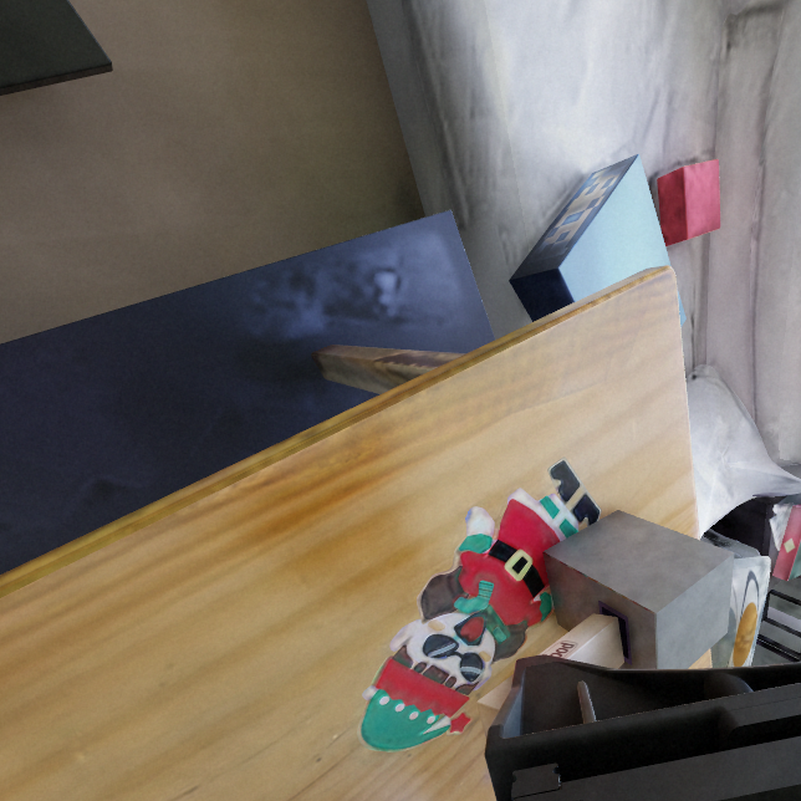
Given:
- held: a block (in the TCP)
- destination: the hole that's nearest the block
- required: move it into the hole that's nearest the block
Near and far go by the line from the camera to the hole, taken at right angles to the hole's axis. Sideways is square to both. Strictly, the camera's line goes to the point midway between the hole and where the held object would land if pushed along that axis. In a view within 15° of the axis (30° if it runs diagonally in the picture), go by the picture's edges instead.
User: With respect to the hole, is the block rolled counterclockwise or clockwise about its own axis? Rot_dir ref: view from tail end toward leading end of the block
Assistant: counterclockwise

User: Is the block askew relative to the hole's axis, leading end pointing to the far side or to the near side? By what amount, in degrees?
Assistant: 18° to the far side

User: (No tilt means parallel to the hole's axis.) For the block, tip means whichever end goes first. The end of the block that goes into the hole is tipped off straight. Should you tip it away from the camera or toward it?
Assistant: toward

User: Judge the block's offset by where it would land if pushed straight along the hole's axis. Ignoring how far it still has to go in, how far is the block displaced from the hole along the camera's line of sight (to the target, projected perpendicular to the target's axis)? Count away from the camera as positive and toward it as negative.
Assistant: -2.0 mm

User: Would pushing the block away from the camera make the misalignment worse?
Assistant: No
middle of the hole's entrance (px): [615, 633]
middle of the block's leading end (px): [609, 637]
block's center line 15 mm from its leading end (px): [591, 652]
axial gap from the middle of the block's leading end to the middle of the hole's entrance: 5.3 mm
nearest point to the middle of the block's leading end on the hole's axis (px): [607, 638]
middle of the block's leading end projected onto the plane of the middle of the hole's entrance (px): [616, 631]
